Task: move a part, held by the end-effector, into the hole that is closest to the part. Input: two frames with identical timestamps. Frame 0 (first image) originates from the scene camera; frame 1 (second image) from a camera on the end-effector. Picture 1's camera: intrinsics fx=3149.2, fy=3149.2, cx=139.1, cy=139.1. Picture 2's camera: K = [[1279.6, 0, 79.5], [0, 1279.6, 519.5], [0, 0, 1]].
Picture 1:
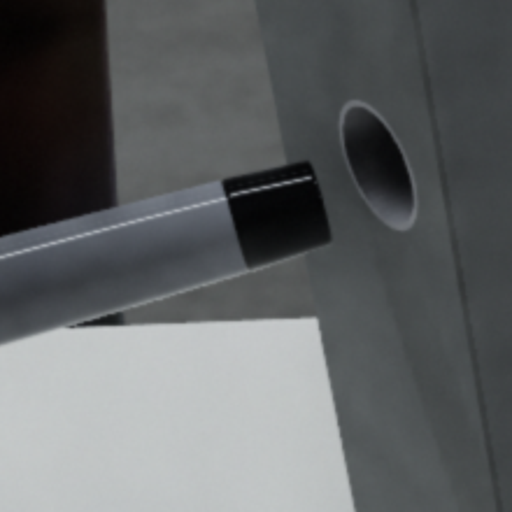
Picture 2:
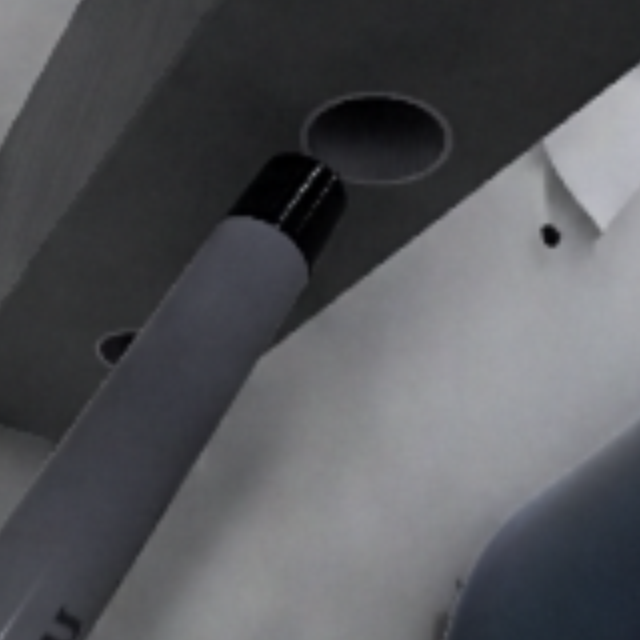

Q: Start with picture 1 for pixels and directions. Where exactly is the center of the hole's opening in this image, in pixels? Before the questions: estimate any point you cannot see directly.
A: (377, 165)

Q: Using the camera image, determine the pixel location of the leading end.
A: (324, 201)

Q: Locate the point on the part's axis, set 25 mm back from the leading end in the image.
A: (85, 267)

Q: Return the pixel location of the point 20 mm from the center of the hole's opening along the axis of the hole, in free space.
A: (206, 241)

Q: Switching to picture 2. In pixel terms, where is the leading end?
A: (307, 185)

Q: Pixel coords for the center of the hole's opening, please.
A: (375, 141)

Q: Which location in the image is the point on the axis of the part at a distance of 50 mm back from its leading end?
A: (23, 610)

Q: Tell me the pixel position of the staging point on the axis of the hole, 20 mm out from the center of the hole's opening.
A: (352, 330)

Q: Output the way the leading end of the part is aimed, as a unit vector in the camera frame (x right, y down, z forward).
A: [0.52, -0.78, 0.35]

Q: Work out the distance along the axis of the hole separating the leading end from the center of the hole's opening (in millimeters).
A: 4 mm

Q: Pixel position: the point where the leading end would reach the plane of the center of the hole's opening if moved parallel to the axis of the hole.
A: (313, 146)

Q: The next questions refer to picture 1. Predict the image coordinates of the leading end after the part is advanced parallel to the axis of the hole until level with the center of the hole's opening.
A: (360, 184)

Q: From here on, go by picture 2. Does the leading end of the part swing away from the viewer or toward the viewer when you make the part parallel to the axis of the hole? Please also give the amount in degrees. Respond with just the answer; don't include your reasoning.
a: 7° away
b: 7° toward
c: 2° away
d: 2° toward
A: b

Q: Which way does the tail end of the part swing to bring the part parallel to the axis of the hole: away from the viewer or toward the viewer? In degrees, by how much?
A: away, 7°

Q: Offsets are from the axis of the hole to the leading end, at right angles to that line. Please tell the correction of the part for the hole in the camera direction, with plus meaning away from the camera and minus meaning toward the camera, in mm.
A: -2 mm

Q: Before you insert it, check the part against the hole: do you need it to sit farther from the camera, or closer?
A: Closer

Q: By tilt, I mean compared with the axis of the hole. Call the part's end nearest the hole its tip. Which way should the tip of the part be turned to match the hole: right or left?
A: Left

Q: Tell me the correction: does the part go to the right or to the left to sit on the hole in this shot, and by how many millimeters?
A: To the right, 6 millimeters

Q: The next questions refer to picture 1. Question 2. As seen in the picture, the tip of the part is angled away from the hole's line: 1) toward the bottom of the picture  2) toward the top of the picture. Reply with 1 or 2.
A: 1

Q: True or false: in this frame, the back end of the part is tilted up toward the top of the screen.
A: True
